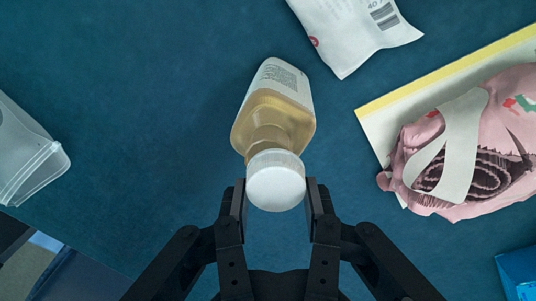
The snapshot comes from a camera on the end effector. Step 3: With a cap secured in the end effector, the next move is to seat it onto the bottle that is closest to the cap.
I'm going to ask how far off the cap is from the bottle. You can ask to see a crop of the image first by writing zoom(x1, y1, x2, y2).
zoom(210, 130, 330, 250)
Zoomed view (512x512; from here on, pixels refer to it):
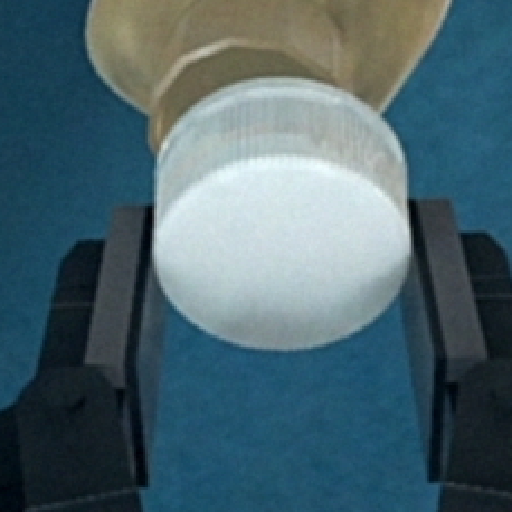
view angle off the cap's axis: 38 degrees
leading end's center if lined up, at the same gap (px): [246, 156]

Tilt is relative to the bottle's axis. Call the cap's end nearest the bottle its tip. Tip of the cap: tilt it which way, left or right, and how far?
4° to the right

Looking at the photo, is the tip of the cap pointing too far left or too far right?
It's pointing too far left.
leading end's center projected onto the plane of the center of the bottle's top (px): [282, 154]

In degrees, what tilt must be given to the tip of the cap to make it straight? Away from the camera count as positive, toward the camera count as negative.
+5°

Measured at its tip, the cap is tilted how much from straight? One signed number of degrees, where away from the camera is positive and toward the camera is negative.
-5°
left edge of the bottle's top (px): [146, 119]

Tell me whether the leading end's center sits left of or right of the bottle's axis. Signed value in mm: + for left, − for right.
-5.5

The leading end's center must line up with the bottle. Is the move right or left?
left
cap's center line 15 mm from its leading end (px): [281, 246]
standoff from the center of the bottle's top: 7.6 mm
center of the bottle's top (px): [249, 130]
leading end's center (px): [280, 180]

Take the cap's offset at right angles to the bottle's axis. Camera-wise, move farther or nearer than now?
Nearer
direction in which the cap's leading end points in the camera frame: [0.01, -0.56, 0.83]
